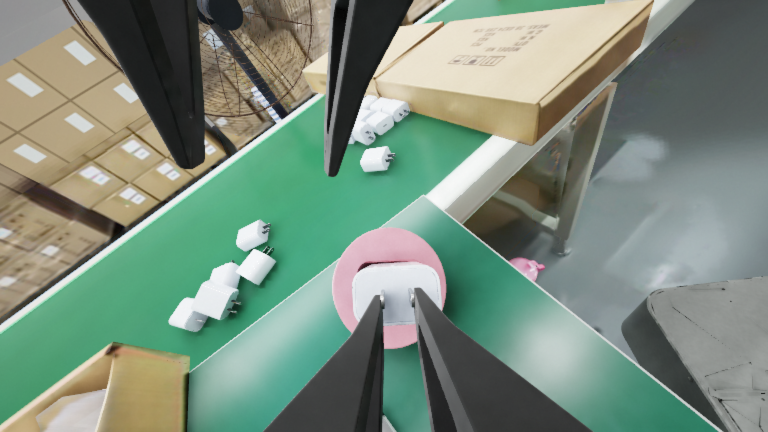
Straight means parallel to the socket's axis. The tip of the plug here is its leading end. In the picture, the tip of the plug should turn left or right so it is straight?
left
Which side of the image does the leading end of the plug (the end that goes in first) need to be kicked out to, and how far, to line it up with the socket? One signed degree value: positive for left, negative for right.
14°
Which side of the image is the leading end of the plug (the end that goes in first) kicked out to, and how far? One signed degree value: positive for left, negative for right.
-14°
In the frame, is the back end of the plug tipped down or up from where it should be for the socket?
down
